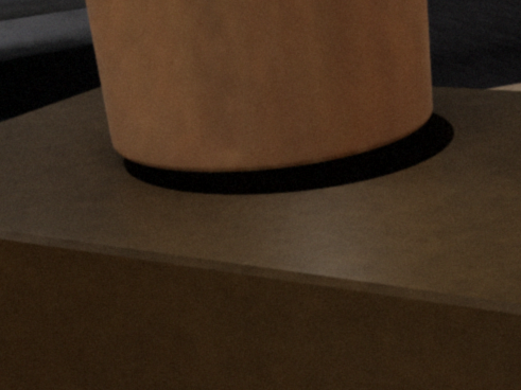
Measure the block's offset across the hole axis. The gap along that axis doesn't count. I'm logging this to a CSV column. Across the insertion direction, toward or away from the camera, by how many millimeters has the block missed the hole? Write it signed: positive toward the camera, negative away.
-2.0

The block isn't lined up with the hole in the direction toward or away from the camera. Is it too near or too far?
Too far

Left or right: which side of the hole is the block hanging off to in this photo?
left
